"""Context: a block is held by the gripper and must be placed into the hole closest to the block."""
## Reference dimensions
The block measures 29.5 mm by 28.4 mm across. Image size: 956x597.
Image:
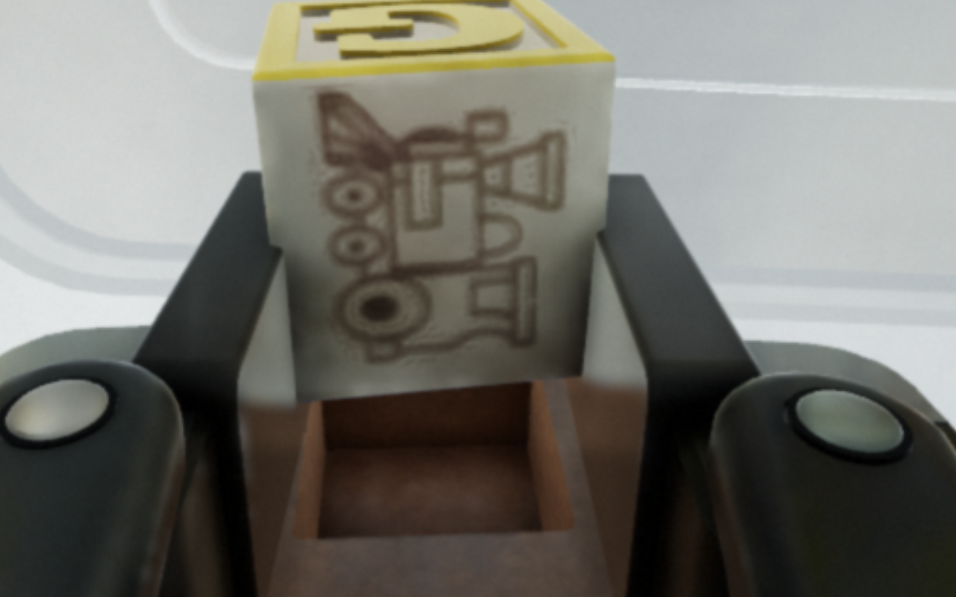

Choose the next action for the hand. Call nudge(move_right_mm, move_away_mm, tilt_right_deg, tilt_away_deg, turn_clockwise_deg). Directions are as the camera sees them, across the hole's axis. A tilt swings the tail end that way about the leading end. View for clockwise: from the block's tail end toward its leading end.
nudge(0.2, 0.5, 1, -4, 5)
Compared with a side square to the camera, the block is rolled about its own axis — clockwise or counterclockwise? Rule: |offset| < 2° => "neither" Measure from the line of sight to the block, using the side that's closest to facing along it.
counterclockwise
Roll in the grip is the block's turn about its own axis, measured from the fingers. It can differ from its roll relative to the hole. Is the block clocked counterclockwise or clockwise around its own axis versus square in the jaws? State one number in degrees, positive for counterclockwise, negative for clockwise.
+7
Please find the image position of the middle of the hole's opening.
[429, 428]
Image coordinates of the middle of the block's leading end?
[426, 308]
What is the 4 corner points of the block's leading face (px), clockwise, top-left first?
[296, 254], [525, 237], [597, 379], [287, 407]
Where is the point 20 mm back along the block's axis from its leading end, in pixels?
[421, 131]
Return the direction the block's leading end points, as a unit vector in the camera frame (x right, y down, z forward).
[0.02, 0.91, 0.42]
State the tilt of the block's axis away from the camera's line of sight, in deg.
58
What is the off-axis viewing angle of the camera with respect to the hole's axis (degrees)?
46
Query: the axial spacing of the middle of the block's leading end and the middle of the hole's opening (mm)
18
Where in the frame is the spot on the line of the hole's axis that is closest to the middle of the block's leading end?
[428, 305]
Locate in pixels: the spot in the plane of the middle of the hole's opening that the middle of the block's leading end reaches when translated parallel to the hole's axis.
[427, 431]
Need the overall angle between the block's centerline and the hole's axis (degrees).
4
